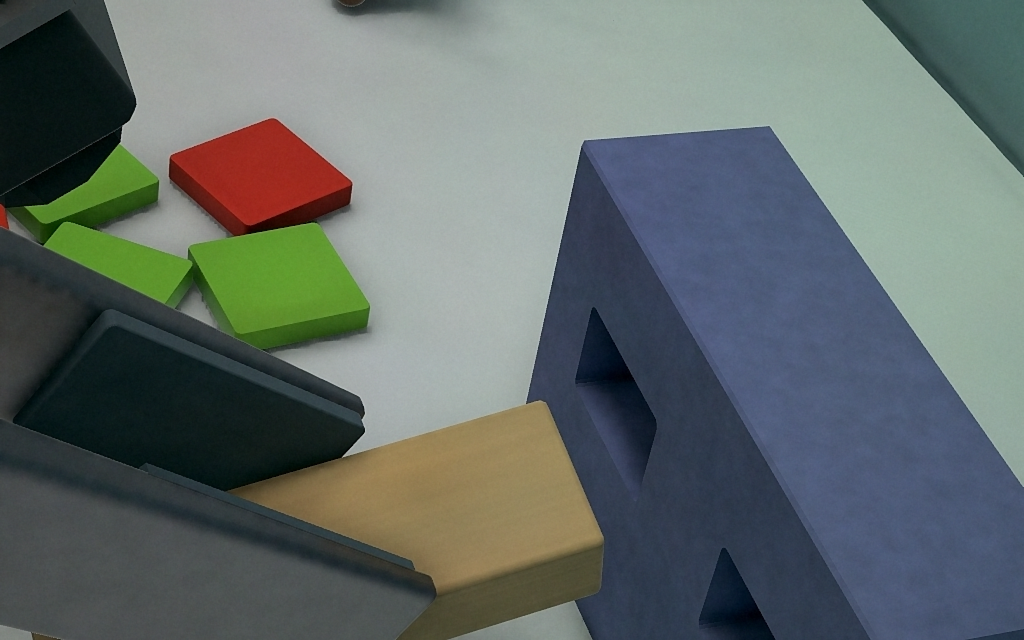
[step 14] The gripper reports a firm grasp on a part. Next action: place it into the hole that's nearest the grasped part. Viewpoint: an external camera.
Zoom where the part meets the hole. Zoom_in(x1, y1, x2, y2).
zoom_in(220, 100, 760, 640)
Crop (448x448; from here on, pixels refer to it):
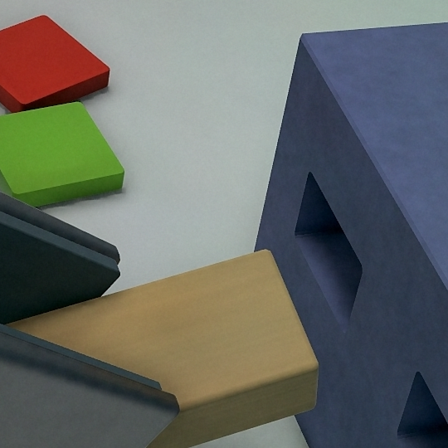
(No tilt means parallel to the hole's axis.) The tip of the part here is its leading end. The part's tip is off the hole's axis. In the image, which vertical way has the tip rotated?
Up
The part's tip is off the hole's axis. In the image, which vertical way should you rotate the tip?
Down
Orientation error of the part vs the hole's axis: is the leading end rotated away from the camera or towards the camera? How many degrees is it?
Towards, 9.6°
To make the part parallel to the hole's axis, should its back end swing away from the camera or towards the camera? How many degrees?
Towards, 9.6°
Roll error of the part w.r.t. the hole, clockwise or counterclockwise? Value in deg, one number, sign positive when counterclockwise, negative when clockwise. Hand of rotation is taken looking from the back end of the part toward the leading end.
-10.4
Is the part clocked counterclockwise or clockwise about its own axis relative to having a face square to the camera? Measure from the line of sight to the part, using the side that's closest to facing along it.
Counterclockwise
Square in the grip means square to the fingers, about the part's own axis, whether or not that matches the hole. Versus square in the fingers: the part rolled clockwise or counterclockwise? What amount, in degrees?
Clockwise, 11.1°
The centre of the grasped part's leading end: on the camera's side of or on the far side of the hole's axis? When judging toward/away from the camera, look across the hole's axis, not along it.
Camera's side
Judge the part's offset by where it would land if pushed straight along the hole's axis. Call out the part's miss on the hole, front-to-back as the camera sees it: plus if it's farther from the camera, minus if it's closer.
-11 mm
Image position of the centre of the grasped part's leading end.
[293, 327]
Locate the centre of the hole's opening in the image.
[326, 251]
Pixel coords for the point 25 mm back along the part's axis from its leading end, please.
[151, 370]
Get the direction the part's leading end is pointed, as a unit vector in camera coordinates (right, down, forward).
[0.95, -0.27, 0.19]
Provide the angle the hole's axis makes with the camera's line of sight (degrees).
67.4°
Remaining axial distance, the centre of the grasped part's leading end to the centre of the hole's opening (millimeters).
13 mm
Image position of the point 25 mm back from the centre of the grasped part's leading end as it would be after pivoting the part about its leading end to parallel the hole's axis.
[151, 347]
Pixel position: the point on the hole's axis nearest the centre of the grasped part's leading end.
[261, 259]
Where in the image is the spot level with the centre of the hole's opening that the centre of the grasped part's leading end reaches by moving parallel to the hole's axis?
[361, 317]
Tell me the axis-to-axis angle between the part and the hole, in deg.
12.9°
